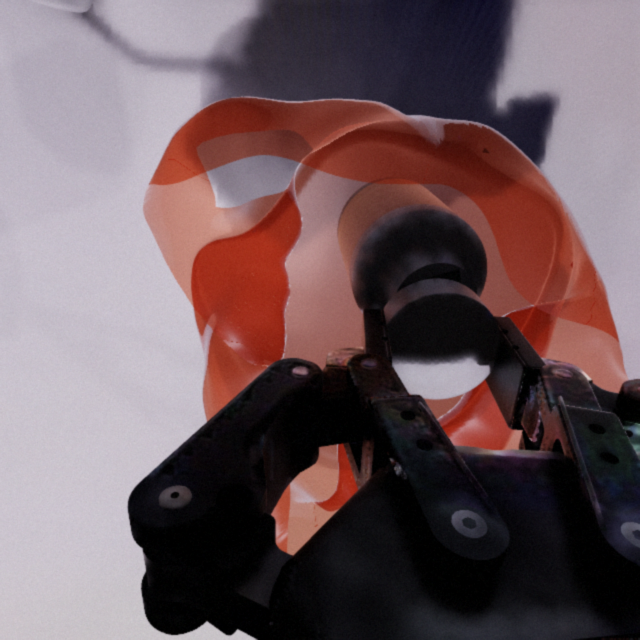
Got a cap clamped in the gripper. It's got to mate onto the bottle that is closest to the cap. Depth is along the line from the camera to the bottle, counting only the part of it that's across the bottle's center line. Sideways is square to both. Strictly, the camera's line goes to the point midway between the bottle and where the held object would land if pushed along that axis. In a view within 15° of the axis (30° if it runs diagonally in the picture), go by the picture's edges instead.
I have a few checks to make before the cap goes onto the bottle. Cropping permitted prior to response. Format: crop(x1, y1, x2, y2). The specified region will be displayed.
crop(340, 210, 540, 410)
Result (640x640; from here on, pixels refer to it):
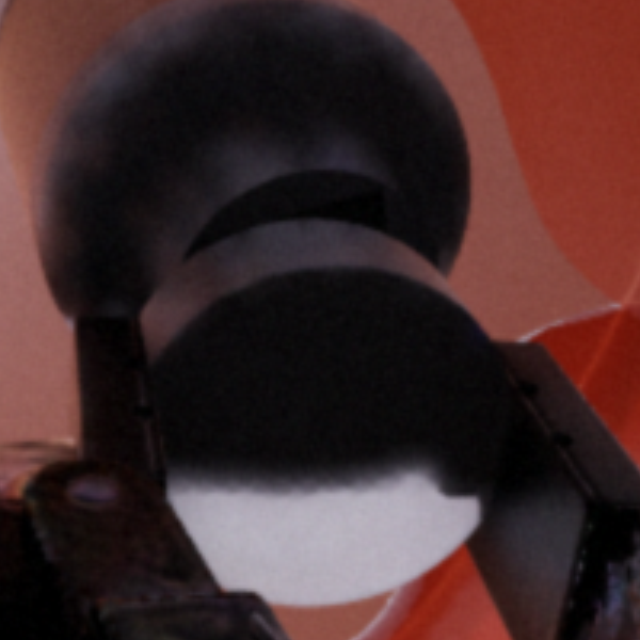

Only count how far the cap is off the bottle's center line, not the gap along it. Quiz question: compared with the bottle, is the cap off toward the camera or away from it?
Away from it

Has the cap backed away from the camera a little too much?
Yes

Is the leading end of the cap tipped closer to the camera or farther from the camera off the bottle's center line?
farther
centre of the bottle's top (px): (305, 296)
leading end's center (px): (295, 387)
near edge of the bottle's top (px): (243, 191)
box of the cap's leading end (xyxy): [118, 218, 475, 540]
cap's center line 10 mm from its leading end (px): (312, 426)
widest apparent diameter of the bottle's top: 274 px
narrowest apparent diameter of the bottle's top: 230 px
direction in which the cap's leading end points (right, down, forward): [0.04, -0.39, 0.92]
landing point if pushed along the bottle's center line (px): (274, 349)
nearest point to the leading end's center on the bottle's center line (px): (329, 332)
